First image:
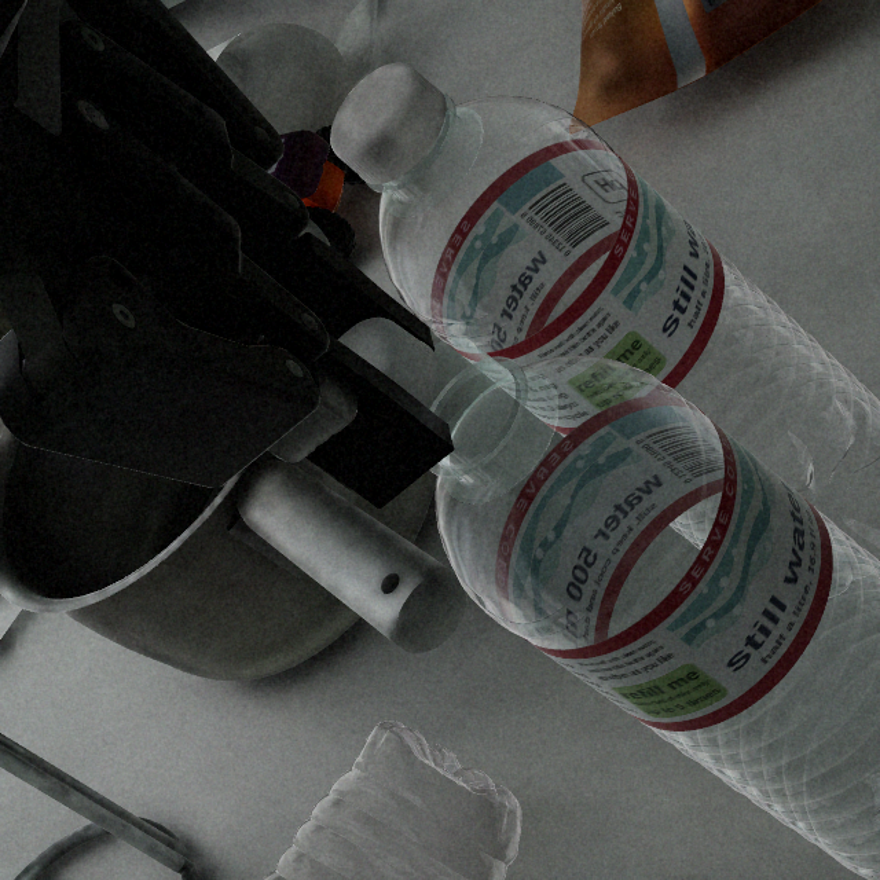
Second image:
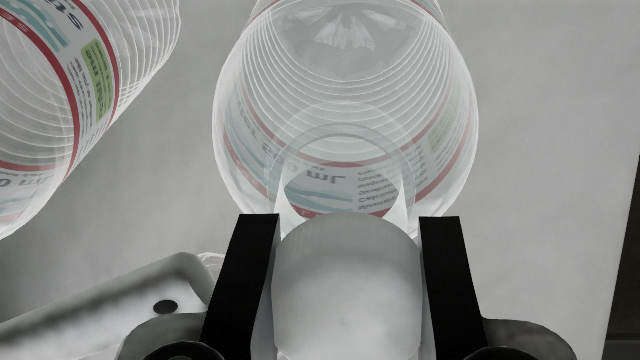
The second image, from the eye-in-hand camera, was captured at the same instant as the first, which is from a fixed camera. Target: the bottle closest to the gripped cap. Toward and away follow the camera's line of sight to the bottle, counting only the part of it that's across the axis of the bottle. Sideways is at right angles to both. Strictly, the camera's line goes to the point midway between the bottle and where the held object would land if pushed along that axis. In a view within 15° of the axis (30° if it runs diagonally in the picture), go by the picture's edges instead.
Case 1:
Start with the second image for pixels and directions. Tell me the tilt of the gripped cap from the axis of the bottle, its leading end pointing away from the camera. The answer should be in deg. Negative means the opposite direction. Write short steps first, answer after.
If it were straight, the gripped cap would be seen about 33° from end-on
It's seen about 35° from end-on
Its back end leans 35 - 33 = 2° further from the camera, so its leading end points nearer to the camera
=> -2

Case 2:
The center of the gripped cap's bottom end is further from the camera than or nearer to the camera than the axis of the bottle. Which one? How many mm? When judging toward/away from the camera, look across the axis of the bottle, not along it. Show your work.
The second image: leading end at (347, 279), bottle at (341, 194)
The first image: leading end at (387, 400), bottle at (470, 414)
Let g be the gap along the axis, d the offset away from the second image's camera, and s the offset to the right in the second image
s ≈ 1.5 mm
In the second image it looks 14.8 mm out along the axis: 0.45 g + 0.9 d - 0.01 s = 14.8
In the first image it looks 15.0 mm out along the axis: 0.82 g + 0.25 d - 0.52 s = 15.0
Solving: g = 16.8 mm, d = 8.1 mm
=> Further, 8.1 mm

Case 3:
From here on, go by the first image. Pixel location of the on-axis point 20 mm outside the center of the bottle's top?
(406, 364)

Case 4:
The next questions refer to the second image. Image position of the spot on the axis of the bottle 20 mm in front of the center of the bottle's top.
(339, 248)

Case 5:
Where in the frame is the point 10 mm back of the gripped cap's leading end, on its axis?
(346, 315)

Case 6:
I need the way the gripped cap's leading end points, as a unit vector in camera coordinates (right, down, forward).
[0.05, -0.46, 0.88]

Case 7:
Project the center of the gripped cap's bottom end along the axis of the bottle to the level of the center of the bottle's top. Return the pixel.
(348, 232)

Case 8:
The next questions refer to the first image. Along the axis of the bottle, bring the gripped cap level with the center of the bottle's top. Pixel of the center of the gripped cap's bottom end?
(441, 441)
